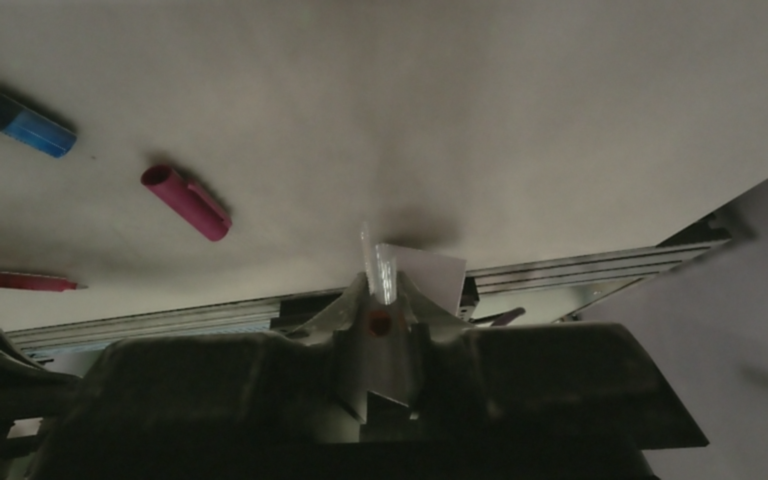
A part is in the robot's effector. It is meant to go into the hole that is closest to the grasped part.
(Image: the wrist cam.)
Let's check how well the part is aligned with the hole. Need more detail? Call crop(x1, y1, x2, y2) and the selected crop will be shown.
crop(300, 200, 480, 380)
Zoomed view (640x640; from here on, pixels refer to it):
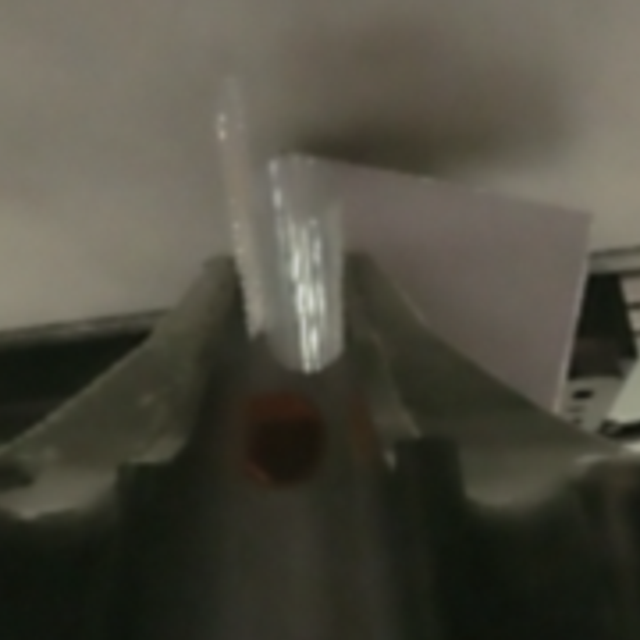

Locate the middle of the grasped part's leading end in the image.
(297, 335)

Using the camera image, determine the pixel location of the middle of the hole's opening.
(271, 436)

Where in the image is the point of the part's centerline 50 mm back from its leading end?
(274, 108)

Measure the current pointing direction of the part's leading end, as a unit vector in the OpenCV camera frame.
[0.05, 0.68, 0.73]

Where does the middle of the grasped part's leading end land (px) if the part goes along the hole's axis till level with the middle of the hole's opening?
(307, 348)

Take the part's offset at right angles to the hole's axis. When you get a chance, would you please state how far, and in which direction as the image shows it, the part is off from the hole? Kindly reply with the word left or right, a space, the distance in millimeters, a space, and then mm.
right 6 mm

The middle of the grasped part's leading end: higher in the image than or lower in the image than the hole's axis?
higher

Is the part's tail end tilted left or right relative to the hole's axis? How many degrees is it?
right, 9.4 deg

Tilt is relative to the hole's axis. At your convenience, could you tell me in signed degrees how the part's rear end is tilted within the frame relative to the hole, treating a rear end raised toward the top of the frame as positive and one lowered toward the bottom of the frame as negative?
+15.9°
